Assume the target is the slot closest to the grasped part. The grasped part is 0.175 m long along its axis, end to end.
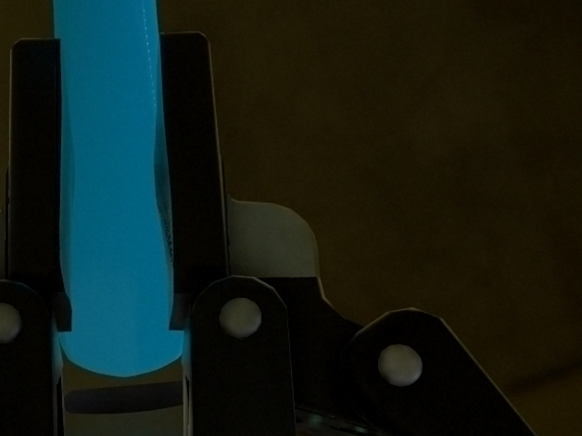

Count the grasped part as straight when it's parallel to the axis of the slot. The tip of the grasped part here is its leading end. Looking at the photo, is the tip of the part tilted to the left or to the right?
To the left.
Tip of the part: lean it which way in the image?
Right
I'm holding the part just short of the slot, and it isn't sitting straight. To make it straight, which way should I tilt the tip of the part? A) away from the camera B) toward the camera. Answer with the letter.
B
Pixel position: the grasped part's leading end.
[125, 368]
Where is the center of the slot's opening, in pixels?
[131, 398]
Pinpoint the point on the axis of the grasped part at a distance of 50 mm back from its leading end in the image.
[114, 178]
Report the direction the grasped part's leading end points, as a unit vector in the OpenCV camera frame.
[0.02, 0.74, 0.68]
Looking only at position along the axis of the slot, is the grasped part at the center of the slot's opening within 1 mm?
no
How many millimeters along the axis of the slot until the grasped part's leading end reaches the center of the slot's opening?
8.7 mm
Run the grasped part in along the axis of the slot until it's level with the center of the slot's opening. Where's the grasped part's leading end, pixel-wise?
[130, 400]
